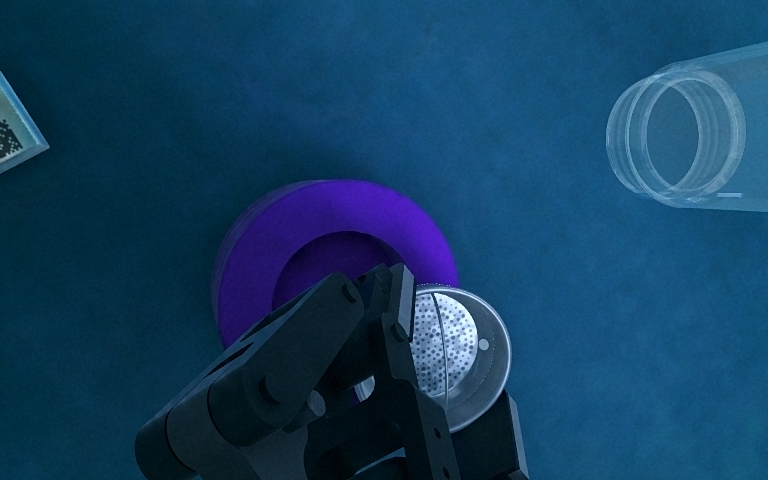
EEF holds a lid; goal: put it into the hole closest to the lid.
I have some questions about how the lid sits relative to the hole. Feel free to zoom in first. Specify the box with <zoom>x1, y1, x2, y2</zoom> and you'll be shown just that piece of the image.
<zoom>220, 120, 580, 480</zoom>
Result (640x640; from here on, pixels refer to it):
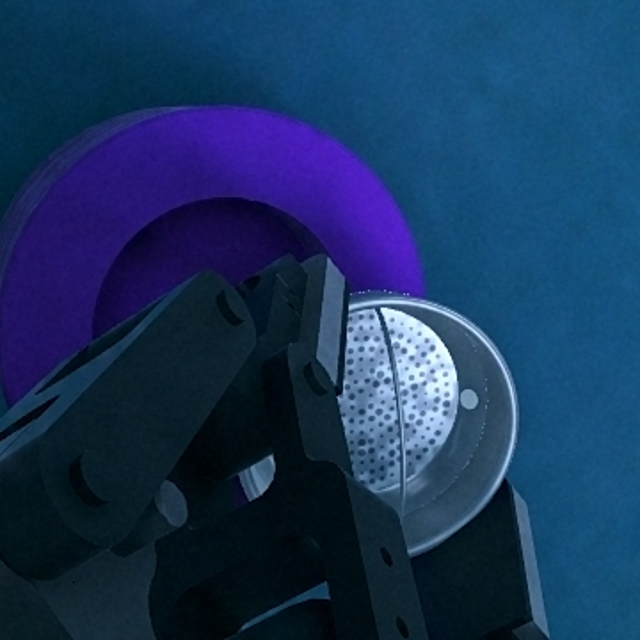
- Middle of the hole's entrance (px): (224, 328)
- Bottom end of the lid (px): (361, 401)
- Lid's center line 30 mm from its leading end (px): (402, 474)
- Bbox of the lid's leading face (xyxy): [250, 294, 468, 502]
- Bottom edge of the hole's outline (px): (225, 457)
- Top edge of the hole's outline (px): (223, 197)
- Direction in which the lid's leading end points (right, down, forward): [-0.17, -0.24, 0.96]
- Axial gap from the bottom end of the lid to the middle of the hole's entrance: 25.1 mm
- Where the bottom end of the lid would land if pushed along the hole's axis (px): (317, 372)
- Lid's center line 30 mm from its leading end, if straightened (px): (427, 445)

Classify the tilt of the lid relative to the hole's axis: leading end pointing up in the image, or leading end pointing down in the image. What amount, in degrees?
Up, 9°

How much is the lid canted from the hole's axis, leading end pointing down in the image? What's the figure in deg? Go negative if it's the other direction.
-9

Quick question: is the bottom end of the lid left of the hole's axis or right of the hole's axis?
Right

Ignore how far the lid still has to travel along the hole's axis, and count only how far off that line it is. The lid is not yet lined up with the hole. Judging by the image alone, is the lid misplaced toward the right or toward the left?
Toward the right

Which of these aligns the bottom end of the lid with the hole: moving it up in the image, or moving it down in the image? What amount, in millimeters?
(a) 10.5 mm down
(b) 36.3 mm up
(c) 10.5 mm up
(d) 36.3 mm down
c

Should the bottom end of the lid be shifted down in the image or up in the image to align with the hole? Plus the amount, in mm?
Up, 10.5 mm

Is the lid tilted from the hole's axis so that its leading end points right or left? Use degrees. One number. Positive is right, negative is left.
8
